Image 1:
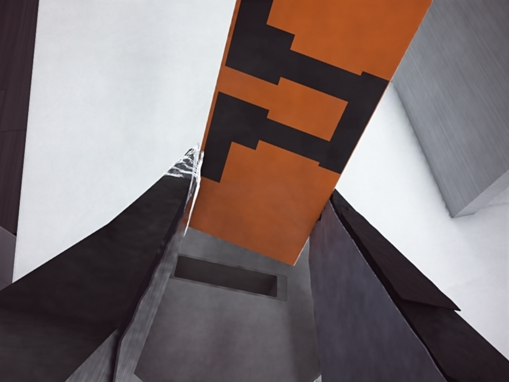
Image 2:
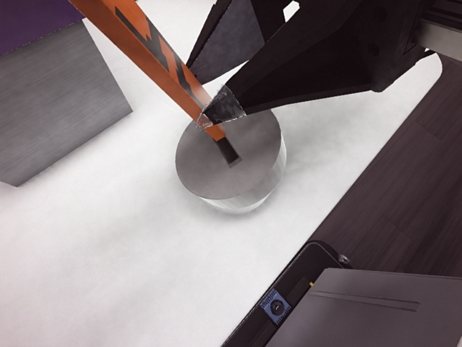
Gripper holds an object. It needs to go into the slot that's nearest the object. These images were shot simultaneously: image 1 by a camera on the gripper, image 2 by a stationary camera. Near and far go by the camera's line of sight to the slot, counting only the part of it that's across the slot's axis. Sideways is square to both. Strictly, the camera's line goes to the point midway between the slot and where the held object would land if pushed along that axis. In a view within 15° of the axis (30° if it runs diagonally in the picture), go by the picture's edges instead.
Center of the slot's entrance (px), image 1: (227, 276)
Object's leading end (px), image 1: (240, 238)
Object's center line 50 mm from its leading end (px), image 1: (299, 82)
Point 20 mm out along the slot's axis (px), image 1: (241, 240)
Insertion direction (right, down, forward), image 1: [-0.26, 0.70, 0.67]
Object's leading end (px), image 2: (214, 119)
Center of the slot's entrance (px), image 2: (223, 144)
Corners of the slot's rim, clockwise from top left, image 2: (209, 132), (218, 126), (239, 157), (228, 164)
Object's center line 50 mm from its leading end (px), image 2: (156, 54)
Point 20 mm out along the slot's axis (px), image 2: (211, 129)
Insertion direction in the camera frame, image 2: [0.36, 0.37, 0.85]
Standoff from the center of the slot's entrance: 28 mm
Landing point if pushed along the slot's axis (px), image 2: (230, 141)
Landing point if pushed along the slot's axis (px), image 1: (221, 289)

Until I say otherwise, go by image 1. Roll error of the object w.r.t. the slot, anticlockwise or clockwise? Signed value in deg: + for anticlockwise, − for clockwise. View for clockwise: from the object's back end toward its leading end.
-11

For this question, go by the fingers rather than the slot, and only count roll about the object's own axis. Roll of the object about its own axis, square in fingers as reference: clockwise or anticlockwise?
Clockwise

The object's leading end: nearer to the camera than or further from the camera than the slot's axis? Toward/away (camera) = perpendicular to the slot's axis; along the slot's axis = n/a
Nearer

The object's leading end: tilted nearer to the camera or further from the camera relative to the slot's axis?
Nearer

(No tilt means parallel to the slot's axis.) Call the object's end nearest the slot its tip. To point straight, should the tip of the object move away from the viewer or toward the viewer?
away

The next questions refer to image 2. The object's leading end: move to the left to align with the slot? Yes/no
Yes
